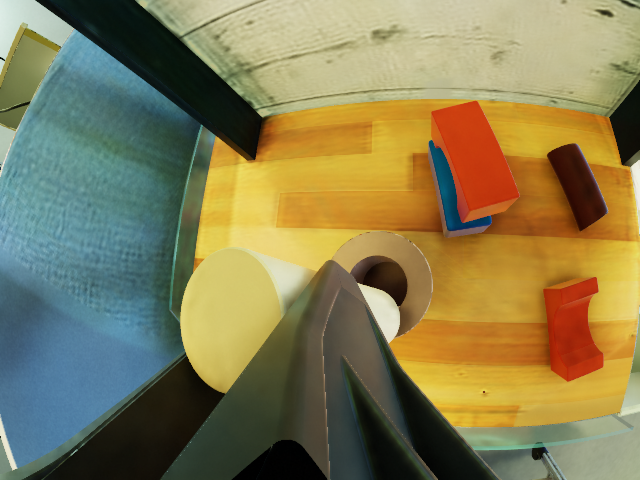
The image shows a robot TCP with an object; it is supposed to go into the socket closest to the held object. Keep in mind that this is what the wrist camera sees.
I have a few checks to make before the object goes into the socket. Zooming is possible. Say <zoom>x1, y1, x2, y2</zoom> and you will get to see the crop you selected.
<zoom>160, 180, 430, 450</zoom>
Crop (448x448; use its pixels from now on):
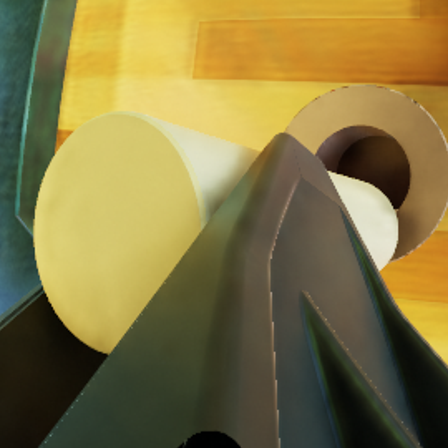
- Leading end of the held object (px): (348, 231)
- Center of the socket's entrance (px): (359, 176)
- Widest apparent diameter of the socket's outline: 103 px
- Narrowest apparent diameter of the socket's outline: 100 px
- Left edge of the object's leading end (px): (300, 230)
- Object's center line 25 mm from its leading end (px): (314, 232)
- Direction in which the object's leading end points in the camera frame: [0.46, 0.24, 0.85]
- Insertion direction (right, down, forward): [0.35, 0.15, 0.93]
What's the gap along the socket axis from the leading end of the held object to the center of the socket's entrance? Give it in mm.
Can't tell exactly from nearly end-on: roughly 0 to 7 mm. A look from the side would settle it.
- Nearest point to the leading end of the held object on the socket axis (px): (356, 176)
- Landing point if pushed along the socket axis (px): (351, 229)
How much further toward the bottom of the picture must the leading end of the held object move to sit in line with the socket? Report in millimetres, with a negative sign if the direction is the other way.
-15.2
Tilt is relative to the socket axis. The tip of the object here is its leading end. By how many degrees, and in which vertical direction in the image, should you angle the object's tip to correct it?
6° up
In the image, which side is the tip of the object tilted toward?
Right
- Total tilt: 9 deg
